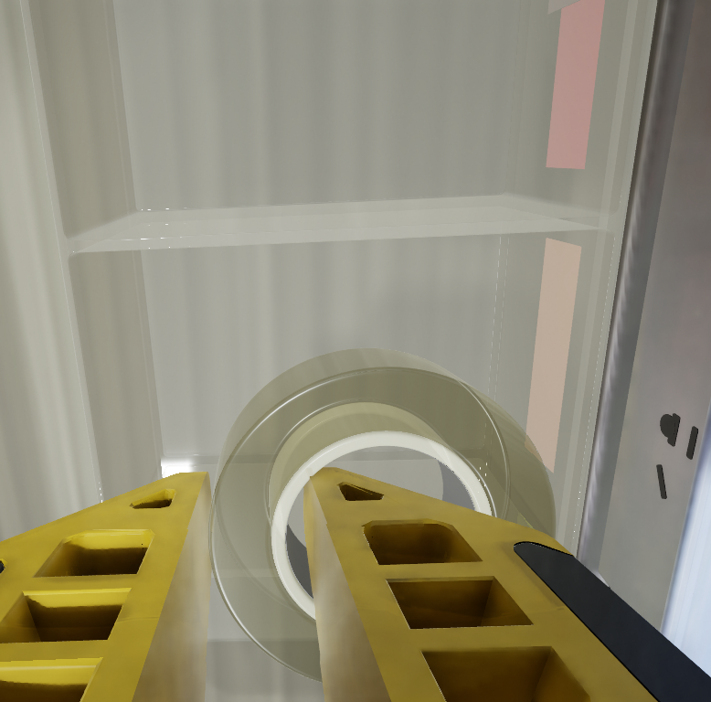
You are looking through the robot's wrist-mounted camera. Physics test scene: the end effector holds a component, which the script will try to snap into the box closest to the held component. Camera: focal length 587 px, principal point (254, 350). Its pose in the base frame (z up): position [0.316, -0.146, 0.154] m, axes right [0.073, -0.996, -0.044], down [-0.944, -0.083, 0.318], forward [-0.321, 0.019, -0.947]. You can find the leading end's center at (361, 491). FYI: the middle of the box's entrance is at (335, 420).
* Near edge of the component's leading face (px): (329, 351)

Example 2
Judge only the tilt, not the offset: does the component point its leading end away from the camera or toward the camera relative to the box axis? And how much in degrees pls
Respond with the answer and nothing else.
Away, 7°
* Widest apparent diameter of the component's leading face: 295 px
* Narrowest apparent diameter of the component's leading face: 274 px

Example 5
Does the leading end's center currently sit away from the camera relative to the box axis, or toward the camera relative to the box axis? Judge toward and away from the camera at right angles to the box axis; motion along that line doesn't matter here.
Away
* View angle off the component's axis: 26°

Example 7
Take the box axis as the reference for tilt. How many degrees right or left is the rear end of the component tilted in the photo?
5° right.
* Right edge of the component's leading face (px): (507, 459)

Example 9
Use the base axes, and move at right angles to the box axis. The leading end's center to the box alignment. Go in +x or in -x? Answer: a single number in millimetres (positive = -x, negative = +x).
-10.3

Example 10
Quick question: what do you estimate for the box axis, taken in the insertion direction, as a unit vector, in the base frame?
[0.00, 0.00, -1.00]
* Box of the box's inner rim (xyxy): [65, 227, 617, 572]

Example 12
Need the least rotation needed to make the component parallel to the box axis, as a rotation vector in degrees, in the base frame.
[-2, -8, 0]

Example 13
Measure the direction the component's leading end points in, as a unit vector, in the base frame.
[-0.15, 0.04, -0.99]
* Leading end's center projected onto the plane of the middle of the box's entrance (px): (356, 470)
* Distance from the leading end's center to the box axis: 11.6 mm
